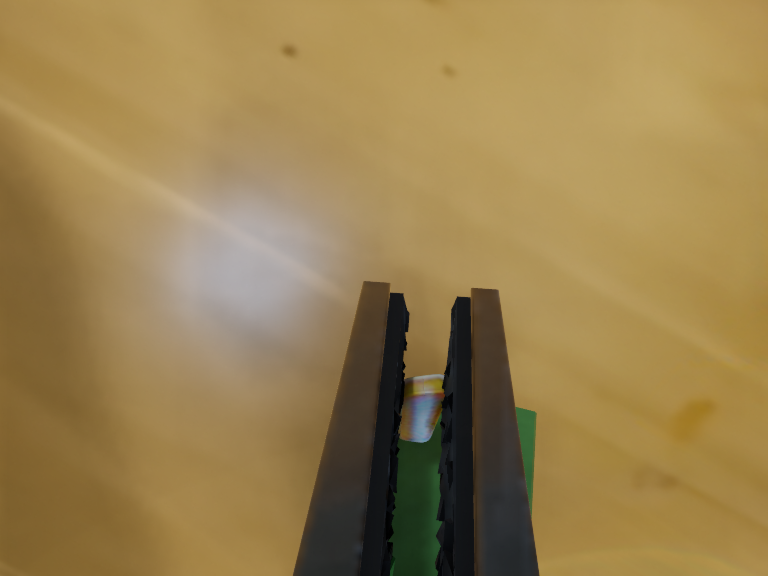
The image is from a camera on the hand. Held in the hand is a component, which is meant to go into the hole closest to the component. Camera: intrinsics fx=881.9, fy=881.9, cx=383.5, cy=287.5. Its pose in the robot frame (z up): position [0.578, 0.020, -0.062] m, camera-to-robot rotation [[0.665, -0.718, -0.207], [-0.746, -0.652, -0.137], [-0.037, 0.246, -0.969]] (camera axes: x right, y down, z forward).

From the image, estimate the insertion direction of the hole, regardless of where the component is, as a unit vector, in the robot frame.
[-0.75, -0.40, -0.53]
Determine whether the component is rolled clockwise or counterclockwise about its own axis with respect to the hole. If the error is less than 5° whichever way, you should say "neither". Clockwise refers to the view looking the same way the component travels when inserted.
Counterclockwise
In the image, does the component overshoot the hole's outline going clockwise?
No.
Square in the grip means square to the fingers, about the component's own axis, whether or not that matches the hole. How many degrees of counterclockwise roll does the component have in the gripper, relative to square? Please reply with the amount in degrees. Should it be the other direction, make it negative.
6
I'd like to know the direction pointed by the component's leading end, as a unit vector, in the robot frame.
[-0.72, -0.45, -0.53]
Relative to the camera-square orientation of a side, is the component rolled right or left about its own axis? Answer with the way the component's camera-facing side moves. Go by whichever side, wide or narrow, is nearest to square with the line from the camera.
Right
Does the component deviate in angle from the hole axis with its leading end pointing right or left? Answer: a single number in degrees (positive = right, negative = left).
4
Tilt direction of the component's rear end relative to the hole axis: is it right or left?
Left
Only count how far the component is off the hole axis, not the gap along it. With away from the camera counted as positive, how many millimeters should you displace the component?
-8 mm
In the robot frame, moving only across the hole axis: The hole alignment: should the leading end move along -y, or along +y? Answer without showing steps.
-y
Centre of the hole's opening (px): [371, 563]
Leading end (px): [413, 437]
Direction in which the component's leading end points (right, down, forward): [-0.12, 0.68, 0.72]
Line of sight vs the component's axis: 35°
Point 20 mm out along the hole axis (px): [392, 510]
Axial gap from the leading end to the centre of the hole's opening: 30 mm
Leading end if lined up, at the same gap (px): [404, 479]
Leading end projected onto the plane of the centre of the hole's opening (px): [379, 523]
